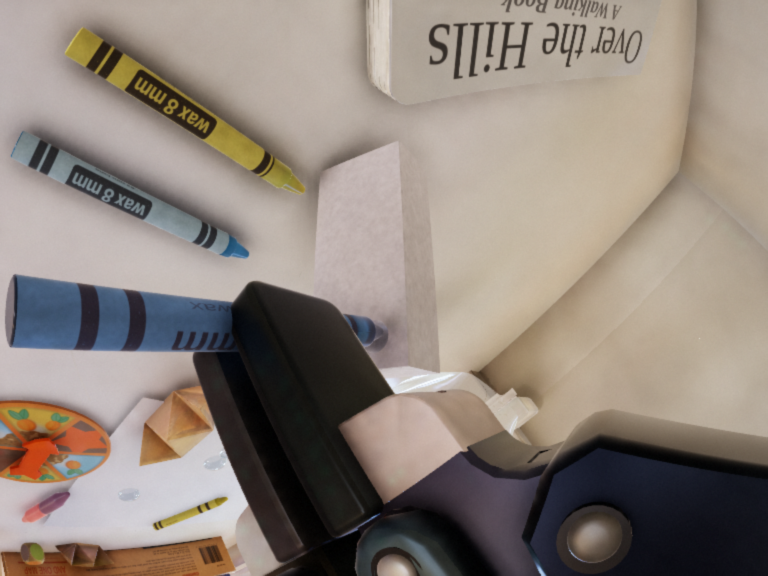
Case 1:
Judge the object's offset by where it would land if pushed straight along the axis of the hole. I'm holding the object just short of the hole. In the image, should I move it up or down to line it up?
down
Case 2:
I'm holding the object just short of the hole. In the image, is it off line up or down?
up
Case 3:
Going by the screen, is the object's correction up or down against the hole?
The correction is down on the screen.
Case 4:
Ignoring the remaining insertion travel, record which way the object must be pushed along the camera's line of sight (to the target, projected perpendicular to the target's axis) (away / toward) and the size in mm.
Away, 1.6 mm
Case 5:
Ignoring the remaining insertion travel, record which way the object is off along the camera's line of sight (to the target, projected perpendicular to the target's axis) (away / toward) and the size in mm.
Toward, 1.6 mm
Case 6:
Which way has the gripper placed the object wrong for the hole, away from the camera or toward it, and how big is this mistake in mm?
Toward the camera, 1.6 mm.
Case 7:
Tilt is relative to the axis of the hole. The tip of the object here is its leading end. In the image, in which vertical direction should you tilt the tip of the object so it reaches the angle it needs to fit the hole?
Down
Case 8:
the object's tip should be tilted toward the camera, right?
yes
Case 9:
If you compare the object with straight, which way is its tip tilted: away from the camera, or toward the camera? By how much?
Away from the camera, 7 degrees
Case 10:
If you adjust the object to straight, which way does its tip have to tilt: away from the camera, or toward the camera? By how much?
Toward the camera, 7 degrees
